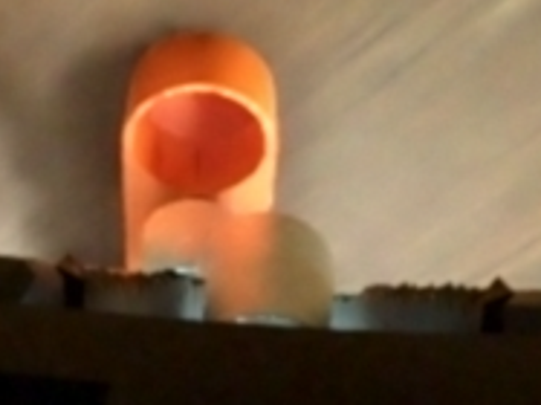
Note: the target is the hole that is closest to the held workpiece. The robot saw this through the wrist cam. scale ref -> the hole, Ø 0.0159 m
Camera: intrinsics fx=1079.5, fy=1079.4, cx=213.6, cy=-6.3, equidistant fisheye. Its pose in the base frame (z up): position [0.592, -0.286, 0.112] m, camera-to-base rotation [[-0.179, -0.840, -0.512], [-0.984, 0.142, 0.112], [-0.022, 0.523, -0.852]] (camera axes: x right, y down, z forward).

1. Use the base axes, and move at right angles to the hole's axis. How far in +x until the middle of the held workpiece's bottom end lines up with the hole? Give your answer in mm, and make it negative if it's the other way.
9.4
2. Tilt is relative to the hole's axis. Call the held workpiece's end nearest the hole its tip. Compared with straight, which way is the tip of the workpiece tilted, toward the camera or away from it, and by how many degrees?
Away from the camera, 14°
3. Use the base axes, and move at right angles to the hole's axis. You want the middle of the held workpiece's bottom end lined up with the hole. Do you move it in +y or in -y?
+y
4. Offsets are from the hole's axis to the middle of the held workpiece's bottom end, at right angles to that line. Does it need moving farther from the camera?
No.
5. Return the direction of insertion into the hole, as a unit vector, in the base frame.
[0.00, 0.00, -1.00]
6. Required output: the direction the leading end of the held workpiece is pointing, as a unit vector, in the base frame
[-0.25, 0.02, -0.97]
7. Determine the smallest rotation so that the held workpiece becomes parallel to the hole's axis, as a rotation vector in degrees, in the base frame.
[-1, -14, 0]
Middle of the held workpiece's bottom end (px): (265, 268)
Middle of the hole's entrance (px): (199, 143)
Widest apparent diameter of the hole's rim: 132 px
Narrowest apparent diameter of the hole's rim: 101 px
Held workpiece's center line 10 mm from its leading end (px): (264, 316)
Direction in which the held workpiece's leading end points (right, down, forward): [0.05, -0.30, 0.95]
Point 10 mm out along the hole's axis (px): (196, 199)
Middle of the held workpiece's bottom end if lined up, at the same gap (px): (195, 217)
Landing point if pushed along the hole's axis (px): (264, 194)
